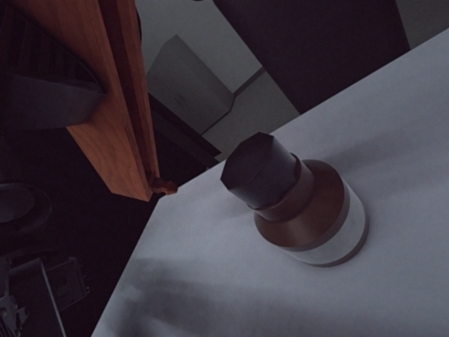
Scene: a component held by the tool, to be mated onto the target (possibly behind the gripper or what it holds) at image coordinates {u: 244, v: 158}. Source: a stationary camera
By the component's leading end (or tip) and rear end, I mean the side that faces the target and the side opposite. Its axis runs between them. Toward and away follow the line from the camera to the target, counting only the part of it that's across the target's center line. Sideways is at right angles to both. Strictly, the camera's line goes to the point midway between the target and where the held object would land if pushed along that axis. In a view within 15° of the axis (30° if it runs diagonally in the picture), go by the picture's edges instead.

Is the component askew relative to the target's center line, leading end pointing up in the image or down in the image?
up
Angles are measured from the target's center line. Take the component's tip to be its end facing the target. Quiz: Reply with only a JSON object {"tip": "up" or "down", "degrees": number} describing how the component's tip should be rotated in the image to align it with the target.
{"tip": "down", "degrees": 24}
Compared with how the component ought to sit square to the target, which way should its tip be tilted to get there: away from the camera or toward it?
Away from the camera
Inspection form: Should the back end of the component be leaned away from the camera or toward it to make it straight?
The back end should be leaned 16° toward the camera.
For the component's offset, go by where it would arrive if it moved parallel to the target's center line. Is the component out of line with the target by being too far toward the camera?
Yes
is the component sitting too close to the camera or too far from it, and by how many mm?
too close to the camera, 4 mm
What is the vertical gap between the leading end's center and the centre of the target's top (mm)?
35
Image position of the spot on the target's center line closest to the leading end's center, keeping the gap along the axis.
(180, 103)
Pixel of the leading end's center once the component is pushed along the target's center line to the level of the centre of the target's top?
(247, 161)
